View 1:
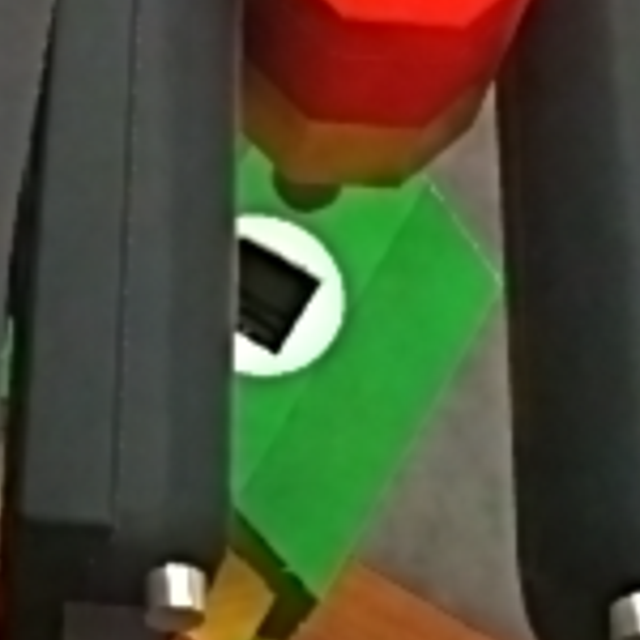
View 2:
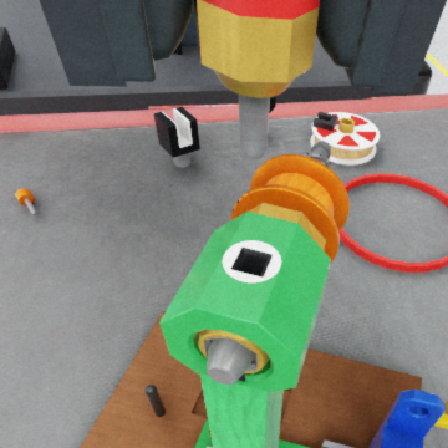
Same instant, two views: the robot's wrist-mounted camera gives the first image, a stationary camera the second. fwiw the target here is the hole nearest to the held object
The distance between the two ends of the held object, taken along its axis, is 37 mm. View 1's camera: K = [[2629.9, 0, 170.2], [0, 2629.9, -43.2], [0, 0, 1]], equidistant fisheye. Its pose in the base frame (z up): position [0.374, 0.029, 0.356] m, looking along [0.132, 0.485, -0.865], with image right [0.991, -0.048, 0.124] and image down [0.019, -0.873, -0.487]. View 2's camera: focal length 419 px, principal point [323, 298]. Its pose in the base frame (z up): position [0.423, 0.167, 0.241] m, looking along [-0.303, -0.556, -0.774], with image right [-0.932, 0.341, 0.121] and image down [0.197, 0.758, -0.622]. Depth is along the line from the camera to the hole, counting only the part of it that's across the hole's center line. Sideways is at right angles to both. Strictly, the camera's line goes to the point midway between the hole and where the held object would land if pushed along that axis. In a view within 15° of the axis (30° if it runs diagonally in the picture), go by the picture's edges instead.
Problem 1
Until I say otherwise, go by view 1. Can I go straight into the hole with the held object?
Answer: No. Move the held object 2.8 mm away from the camera. Then push it straight in.
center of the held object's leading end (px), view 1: [303, 190]
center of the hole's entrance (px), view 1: [259, 294]
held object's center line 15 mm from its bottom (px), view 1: [338, 85]
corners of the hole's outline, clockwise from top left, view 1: [243, 238], [318, 282], [275, 350], [200, 306]
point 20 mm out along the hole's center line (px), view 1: [304, 187]
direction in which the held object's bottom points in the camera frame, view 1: [-0.11, 0.51, 0.85]
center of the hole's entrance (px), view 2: [252, 260]
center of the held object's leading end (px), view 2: [253, 154]
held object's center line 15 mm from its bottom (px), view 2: [254, 69]
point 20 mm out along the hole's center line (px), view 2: [250, 186]
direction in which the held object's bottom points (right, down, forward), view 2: [-0.15, 0.60, 0.79]
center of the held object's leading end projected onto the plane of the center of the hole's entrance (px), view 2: [254, 252]
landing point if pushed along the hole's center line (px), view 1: [247, 325]

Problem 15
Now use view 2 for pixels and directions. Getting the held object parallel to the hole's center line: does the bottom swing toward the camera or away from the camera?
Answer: toward
